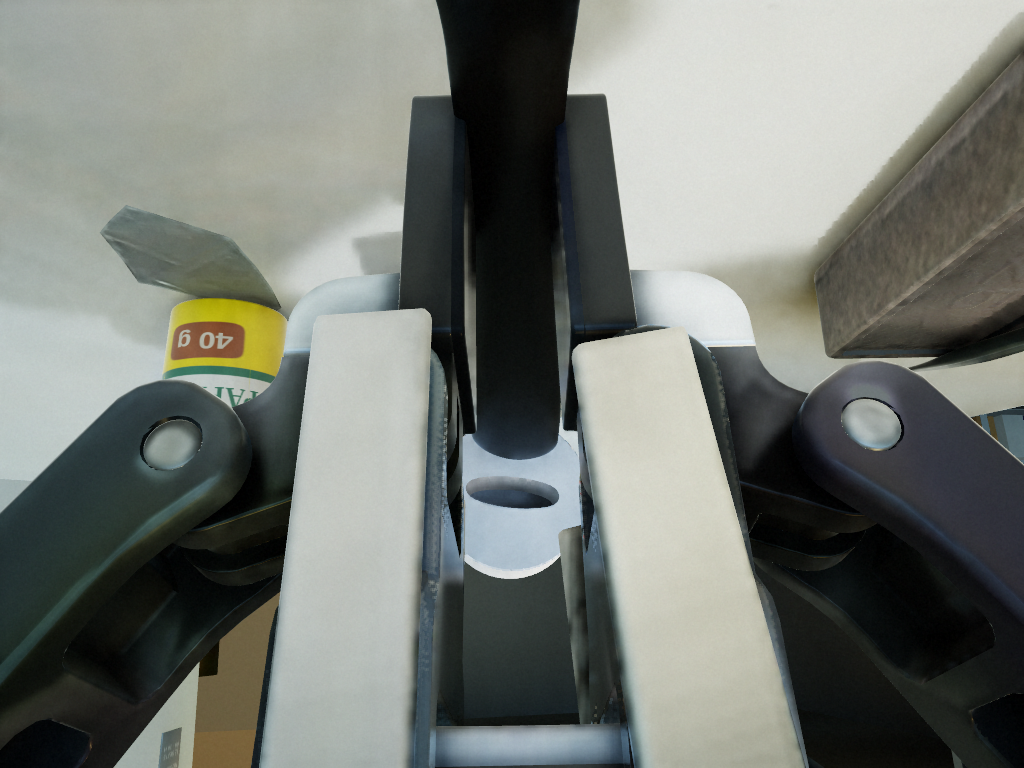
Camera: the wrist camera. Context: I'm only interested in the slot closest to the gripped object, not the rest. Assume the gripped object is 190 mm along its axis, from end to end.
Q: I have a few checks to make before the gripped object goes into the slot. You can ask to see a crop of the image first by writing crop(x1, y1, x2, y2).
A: crop(360, 270, 650, 560)
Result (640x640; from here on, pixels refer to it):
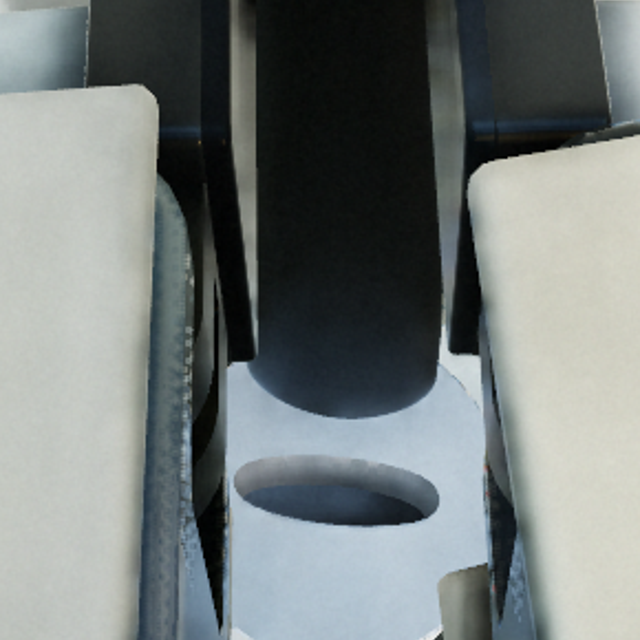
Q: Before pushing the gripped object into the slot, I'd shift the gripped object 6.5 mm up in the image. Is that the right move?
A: Not yet. That move goes the wrong way. Swing the gripped object's back end 11° down in the image, pivoting on its leading end. Shift the gripped object 6.5 mm down in the image. Then slide it straight in.
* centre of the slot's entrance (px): [336, 490]
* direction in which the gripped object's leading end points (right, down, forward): [-0.01, 0.47, 0.88]
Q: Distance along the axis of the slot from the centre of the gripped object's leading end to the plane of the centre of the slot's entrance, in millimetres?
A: Hard to tell from nearly end-on: roughly 10 to 31 mm. A side view would settle it.
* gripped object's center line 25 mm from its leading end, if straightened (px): [346, 353]
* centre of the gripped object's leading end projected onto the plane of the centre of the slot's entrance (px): [337, 433]
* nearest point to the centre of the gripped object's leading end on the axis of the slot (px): [339, 470]
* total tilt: 11°
